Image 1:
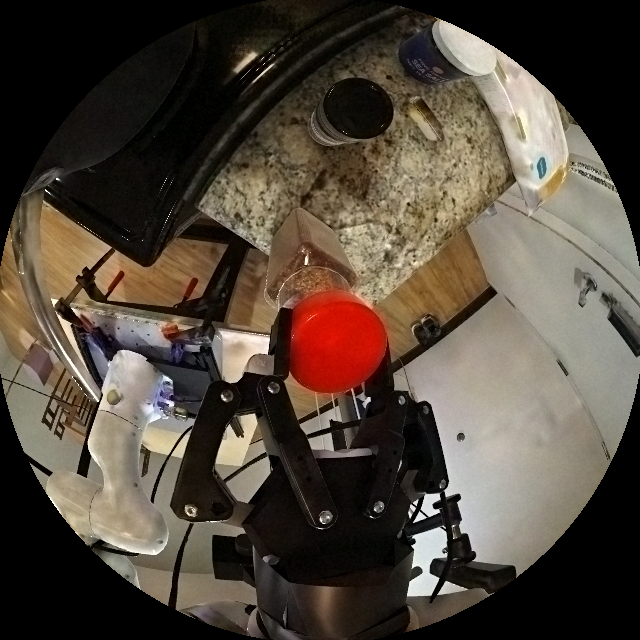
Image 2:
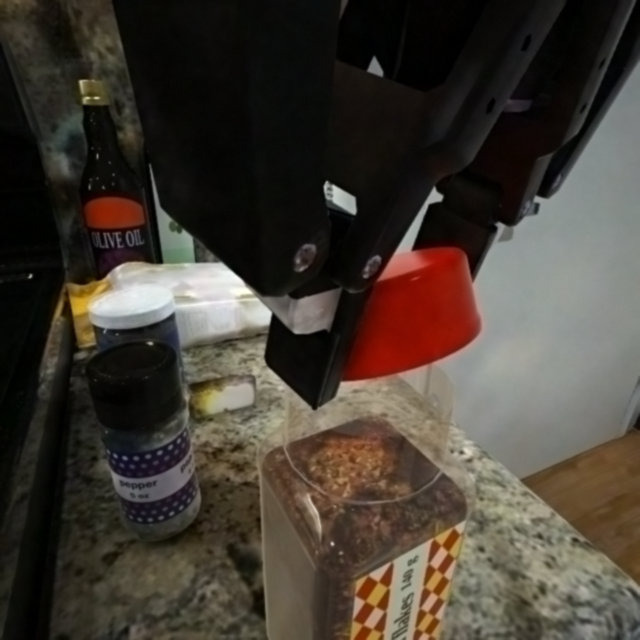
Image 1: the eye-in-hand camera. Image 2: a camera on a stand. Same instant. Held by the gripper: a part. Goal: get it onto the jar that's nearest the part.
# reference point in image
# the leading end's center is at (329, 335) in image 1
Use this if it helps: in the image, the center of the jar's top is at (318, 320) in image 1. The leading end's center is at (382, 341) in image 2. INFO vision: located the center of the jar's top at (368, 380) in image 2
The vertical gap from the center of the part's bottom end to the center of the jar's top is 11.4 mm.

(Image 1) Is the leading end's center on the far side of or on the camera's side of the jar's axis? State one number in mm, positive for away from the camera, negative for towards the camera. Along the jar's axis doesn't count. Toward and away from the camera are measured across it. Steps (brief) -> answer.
Image 1: leading end at (329, 335), jar at (318, 320)
Image 2: leading end at (382, 341), jar at (368, 380)
Let g be the gap along the axis, d the offset away from image 1's camera, and s the offset to the right in image 1
s ≈ 4.6 mm
In image 1 it looks 9.8 mm out along the axis: 0.68 g + 0.74 d - 0.02 s = 9.8
In image 2 it looks 3.3 mm across the axis (right is positive): 1.0 d + 0.08 s = 3.3
Solving: g = 11.4 mm, d = 2.9 mm
Answer: 2.9
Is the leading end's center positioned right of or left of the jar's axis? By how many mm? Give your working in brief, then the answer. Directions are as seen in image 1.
Leading end at (329, 335), jar at (318, 320)
Gap along the axis ≈ 11.4 mm
Pushed straight on, it lands at (326, 322)
Its miss has a component of 7.3 px right
Scale that way ≈ 1.58 px/mm
Offset = 7.3 / 1.58 = 4.6 mm
Answer: 4.6 mm right
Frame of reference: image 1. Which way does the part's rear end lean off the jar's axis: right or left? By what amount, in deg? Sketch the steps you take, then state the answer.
Leading end at (329, 335)
20 mm back along its center line: (339, 352)
If it were straight, that would be at (335, 361)
The difference has a component of 5.7 px right
At about 1.88 px/mm, that's 5.7 / 1.88 = 3.0 mm
Its rear end leans asin(3.0 / 20) = 9° that way, so its leading end points left
Answer: 9° right
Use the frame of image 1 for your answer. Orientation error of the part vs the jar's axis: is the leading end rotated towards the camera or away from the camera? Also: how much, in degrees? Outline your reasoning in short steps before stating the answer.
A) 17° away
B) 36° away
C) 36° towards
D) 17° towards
If it were straight, the part would be seen about 47° from end-on
It's seen about 30° from end-on
Its rear end leans 47 - 30 = 17° towards the camera, so its leading end points away from the camera
Answer: A
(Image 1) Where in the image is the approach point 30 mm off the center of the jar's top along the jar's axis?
(325, 358)
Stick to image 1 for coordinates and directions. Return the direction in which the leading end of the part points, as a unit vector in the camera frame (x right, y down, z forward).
[-0.22, -0.37, 0.90]
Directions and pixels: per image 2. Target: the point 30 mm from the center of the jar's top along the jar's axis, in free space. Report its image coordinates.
(374, 288)
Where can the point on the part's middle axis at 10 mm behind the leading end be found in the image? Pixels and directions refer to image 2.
(374, 309)
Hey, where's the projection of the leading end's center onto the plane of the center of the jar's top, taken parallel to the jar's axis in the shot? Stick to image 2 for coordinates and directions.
(379, 374)
